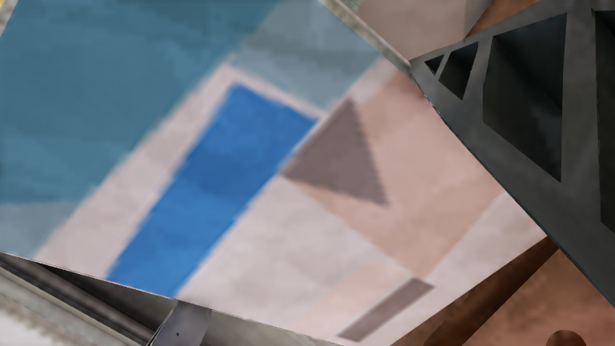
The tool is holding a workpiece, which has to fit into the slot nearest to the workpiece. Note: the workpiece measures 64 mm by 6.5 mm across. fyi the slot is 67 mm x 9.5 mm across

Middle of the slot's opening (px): (505, 278)
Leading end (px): (460, 284)
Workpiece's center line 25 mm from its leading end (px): (400, 255)
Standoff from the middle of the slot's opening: 14.2 mm
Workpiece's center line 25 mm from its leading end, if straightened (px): (387, 254)
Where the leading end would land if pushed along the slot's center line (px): (496, 299)
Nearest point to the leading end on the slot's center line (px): (470, 262)

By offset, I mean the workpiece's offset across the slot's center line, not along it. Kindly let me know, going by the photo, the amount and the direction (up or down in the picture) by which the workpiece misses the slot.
Down, 6.2 mm

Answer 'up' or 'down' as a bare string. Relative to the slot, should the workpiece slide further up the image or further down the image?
up

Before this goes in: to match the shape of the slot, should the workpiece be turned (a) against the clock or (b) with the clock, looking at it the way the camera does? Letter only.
a

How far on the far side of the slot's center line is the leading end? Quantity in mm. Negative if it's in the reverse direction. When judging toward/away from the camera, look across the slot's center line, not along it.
0.3

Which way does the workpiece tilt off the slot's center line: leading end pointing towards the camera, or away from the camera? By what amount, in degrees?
9° away

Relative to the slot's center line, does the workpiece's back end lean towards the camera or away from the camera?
Towards
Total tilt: 9°
